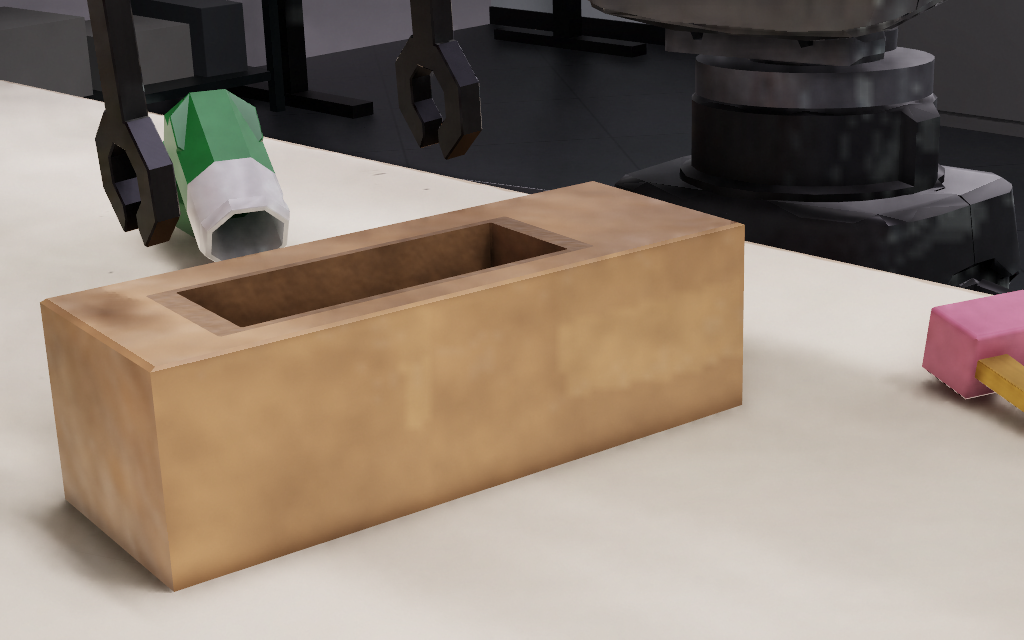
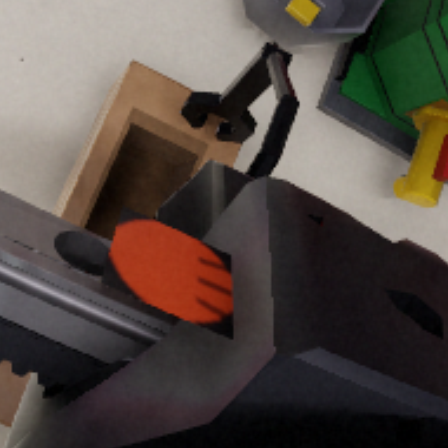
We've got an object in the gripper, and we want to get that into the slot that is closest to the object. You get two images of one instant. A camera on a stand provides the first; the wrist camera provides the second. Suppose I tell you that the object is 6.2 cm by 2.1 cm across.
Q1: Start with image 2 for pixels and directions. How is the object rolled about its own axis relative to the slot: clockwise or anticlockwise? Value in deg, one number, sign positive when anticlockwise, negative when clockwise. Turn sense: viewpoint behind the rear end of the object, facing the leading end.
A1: -1
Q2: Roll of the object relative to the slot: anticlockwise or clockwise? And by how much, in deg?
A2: Clockwise, 1°
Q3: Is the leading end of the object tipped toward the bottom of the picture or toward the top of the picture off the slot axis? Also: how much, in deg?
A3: Down, 7°
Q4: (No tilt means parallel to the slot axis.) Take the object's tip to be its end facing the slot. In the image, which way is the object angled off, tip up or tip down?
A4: Tip down
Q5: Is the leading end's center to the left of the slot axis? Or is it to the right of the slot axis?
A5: Right
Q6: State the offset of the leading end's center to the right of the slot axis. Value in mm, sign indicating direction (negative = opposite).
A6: +11.1
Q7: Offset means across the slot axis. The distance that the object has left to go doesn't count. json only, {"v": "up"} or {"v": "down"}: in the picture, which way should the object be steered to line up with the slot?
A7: {"v": "down"}
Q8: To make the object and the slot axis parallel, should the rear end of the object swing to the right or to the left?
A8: Right
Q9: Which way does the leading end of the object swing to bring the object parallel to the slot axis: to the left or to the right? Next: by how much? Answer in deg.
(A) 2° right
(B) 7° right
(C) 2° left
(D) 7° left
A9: C
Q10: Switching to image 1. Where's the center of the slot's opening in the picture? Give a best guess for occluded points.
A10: x=377, y=270
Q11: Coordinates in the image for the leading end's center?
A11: x=302, y=191
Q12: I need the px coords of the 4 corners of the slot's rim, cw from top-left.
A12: x=175, y=292, x=490, y=222, x=568, y=249, x=241, y=327
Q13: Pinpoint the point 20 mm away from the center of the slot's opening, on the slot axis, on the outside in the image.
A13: x=370, y=157
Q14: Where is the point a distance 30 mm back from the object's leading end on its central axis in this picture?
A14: x=281, y=20
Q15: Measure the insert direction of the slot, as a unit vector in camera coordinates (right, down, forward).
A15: [0.03, 0.95, 0.32]
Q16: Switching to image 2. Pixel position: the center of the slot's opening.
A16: x=124, y=233
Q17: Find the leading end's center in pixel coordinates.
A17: x=172, y=213
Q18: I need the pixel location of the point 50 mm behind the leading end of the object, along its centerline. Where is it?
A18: x=227, y=169
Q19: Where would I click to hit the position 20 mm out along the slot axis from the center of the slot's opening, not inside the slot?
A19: x=140, y=229
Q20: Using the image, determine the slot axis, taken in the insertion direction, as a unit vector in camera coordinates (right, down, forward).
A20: [-0.29, 0.15, 0.95]
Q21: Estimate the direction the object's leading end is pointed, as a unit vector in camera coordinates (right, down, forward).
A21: [-0.25, 0.26, 0.93]
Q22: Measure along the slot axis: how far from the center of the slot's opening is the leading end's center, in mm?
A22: 14.1 mm
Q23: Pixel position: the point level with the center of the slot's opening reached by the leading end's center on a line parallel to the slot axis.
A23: x=159, y=216
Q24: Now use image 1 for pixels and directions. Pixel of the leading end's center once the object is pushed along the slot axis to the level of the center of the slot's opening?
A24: x=307, y=270
